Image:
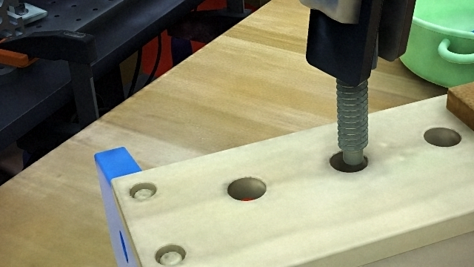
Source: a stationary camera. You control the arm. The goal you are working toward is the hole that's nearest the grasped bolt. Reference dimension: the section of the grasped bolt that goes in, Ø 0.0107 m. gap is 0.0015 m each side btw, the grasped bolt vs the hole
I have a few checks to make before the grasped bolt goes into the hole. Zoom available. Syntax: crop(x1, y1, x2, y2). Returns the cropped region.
crop(300, 80, 430, 210)
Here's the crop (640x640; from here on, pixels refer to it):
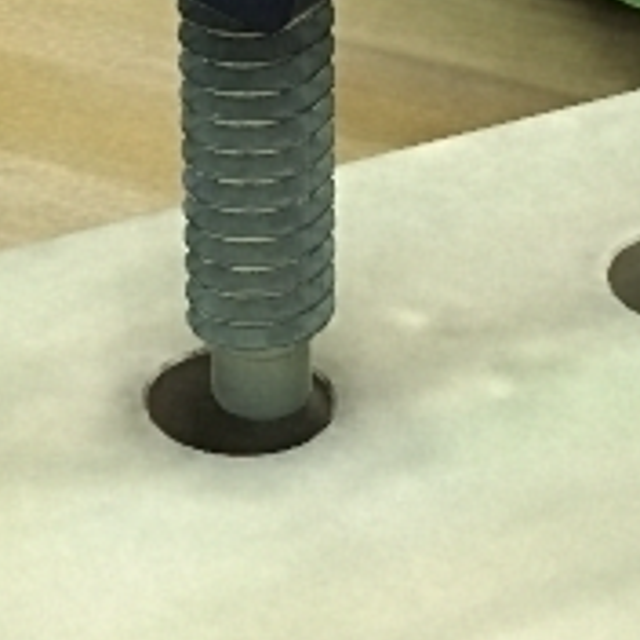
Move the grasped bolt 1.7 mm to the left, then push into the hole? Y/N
No. Tilt the grasped bolt's rear end 2° to the right, pivoting on its leading end. Then make that move, and guide it straight in.
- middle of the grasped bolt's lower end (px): (262,394)
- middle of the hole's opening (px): (239,399)
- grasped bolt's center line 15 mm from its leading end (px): (259,227)
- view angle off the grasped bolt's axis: 55°
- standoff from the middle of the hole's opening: 1.1 mm
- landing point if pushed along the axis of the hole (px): (261,406)
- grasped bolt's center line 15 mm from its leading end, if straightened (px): (267,226)
